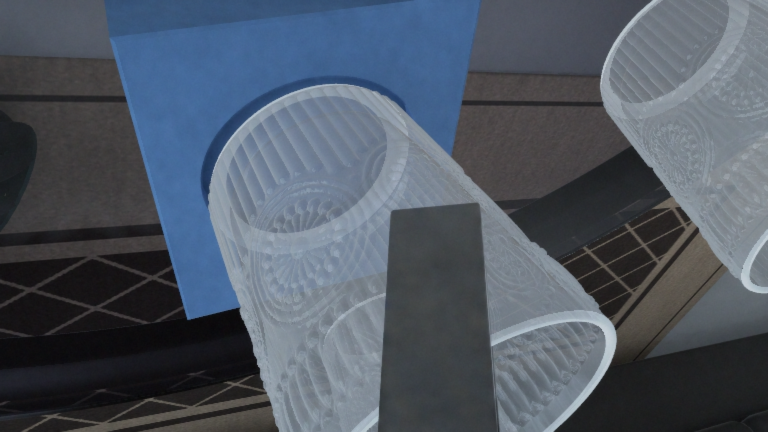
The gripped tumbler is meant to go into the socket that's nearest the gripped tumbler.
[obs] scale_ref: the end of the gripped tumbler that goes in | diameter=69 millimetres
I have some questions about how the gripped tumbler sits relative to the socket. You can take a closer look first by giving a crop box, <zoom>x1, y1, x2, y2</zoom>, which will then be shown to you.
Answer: <zoom>80, 0, 470, 390</zoom>
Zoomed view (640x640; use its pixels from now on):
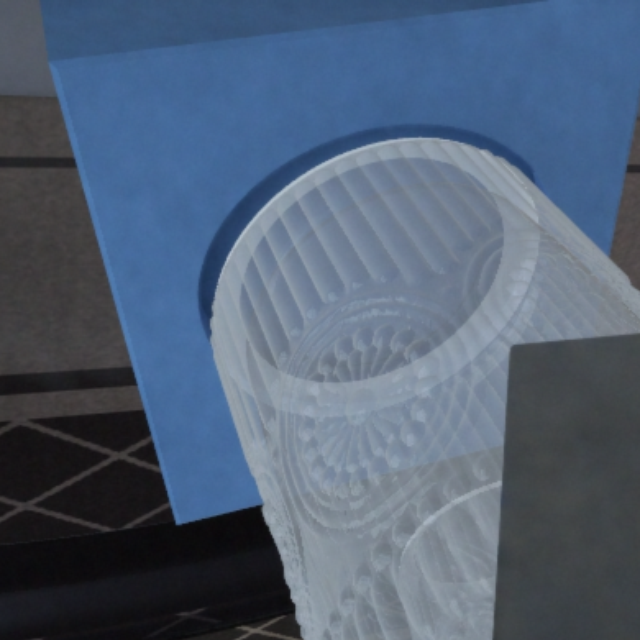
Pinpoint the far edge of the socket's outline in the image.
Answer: (428, 385)
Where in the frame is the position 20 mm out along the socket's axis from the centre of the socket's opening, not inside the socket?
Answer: (414, 349)
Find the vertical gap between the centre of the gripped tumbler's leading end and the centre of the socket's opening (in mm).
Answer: 6.0
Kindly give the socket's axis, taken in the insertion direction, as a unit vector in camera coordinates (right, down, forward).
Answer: [-0.34, -0.71, 0.62]
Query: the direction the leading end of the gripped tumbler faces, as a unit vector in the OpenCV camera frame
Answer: [-0.45, -0.66, 0.61]
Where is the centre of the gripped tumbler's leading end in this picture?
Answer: (378, 278)
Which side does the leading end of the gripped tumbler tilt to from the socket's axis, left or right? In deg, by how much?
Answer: 7° left
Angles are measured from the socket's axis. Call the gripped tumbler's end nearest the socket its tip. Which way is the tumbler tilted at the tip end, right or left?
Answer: Left
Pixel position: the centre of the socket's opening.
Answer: (385, 279)
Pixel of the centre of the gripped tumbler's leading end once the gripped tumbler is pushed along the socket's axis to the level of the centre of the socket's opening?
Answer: (369, 257)
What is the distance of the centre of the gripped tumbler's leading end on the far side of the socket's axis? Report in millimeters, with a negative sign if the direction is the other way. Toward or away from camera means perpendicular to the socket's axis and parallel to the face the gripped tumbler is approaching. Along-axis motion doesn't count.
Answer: -7.2
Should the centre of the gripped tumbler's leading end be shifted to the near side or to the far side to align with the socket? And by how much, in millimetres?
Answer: 7.2 mm to the far side
